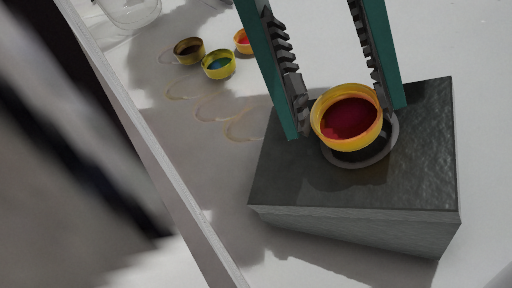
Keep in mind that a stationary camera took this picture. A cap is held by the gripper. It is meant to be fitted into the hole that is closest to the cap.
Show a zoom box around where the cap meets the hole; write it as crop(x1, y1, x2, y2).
crop(300, 60, 430, 190)
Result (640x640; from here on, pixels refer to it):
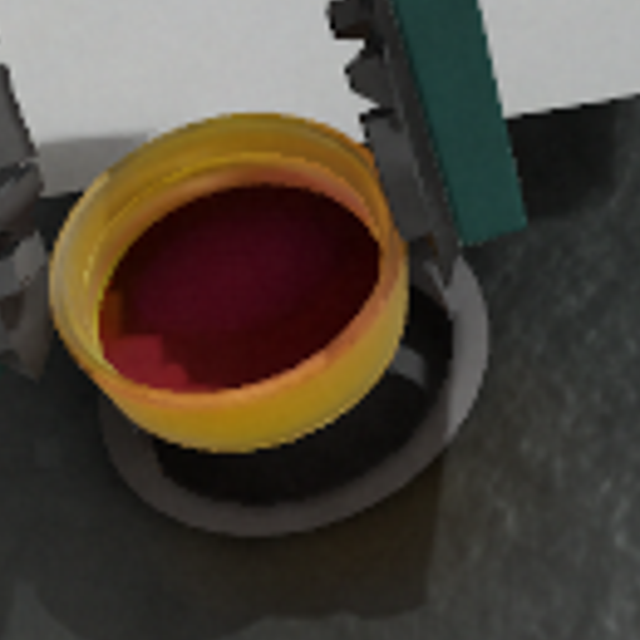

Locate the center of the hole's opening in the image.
(281,361)

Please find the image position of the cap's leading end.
(245,320)

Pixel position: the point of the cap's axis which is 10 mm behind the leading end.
(217,253)

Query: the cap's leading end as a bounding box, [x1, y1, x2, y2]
[95, 194, 409, 457]

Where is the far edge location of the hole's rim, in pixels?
(217,257)

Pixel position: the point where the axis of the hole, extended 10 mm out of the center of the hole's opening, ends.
(242,297)

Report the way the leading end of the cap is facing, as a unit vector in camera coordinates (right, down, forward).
[0.44, 0.47, 0.76]

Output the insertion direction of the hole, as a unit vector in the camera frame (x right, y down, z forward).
[0.53, 0.50, 0.68]

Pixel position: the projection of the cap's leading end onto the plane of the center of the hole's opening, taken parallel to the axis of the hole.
(283,382)

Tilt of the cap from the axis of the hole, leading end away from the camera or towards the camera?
away

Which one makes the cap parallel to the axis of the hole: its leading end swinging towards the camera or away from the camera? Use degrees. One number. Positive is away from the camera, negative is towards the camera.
-5

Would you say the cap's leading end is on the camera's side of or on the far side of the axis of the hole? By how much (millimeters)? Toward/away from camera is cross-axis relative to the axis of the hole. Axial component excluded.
camera's side, 2.1 mm
